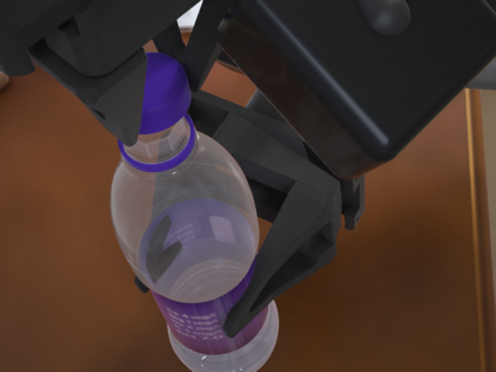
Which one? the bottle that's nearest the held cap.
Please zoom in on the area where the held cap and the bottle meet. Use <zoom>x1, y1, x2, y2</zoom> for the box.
<zoom>70, 60, 210, 200</zoom>
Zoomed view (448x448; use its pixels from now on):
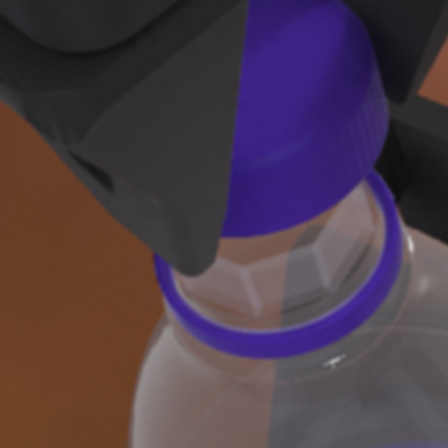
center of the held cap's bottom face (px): [259, 137]
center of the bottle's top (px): [256, 187]
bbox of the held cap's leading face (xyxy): [130, 40, 388, 239]
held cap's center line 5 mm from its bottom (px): [248, 106]
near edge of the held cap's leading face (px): [292, 229]
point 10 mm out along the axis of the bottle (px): [236, 132]
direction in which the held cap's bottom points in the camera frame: [0.15, 0.58, 0.80]
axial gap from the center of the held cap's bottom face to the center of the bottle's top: 7 mm

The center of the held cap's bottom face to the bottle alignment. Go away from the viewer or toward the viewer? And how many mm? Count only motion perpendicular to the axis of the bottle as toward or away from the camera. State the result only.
toward, 1 mm

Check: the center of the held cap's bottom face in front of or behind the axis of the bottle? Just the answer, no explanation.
behind

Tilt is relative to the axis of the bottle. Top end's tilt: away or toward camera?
away

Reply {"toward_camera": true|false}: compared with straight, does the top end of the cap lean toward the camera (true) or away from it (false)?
{"toward_camera": false}
